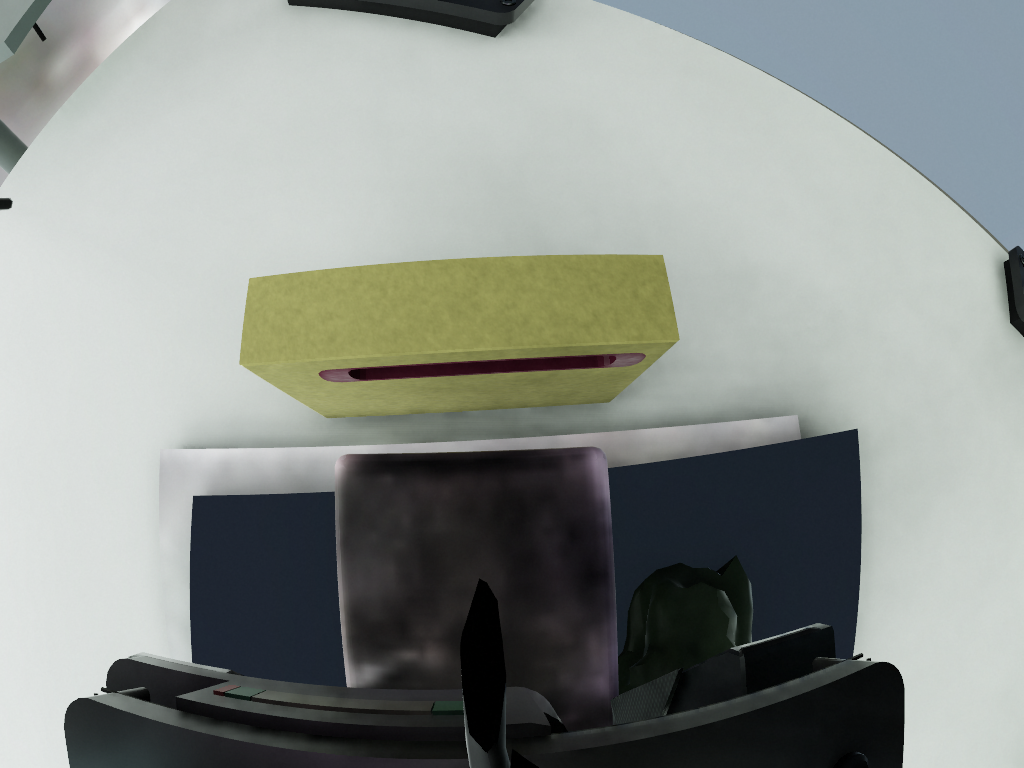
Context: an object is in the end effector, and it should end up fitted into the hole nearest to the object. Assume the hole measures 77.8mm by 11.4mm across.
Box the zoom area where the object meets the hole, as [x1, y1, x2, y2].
[140, 180, 640, 680]
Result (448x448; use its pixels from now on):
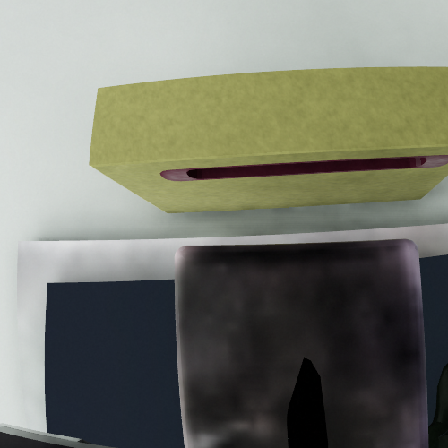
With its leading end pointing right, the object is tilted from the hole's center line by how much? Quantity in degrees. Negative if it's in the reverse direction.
1
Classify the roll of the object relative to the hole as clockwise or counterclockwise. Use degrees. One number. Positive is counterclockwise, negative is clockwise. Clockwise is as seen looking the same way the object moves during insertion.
-2
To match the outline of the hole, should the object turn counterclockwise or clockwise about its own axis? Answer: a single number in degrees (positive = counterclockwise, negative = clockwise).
2
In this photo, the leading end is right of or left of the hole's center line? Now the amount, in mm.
5 mm left
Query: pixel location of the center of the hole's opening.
(306, 168)
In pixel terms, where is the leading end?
(295, 243)
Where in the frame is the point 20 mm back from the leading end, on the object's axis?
(298, 308)
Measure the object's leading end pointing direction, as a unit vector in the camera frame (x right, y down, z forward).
[-0.05, -0.97, 0.25]
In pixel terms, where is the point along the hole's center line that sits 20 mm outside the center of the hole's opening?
(310, 230)
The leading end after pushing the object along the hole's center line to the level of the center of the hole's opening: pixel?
(291, 168)
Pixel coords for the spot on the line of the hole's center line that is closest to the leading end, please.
(311, 242)
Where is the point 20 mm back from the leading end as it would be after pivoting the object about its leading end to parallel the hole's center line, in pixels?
(299, 308)
